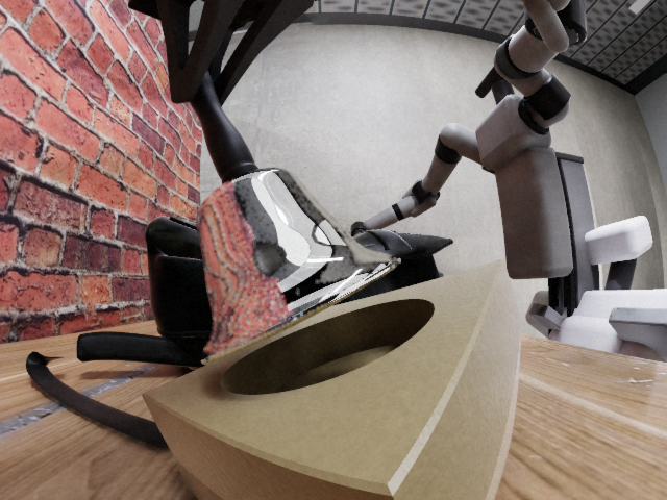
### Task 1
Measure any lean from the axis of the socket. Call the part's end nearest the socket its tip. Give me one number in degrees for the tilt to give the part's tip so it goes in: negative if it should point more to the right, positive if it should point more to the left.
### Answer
+7°

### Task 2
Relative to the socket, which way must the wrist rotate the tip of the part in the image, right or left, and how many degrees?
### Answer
Left, 7 degrees

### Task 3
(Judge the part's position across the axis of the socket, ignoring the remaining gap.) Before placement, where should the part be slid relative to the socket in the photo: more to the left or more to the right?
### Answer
It should be slid more to the right.

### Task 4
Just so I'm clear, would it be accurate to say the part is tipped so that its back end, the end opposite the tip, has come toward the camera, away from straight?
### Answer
No

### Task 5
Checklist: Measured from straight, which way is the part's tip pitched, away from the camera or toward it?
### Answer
The tip is pitched 5° toward the camera.
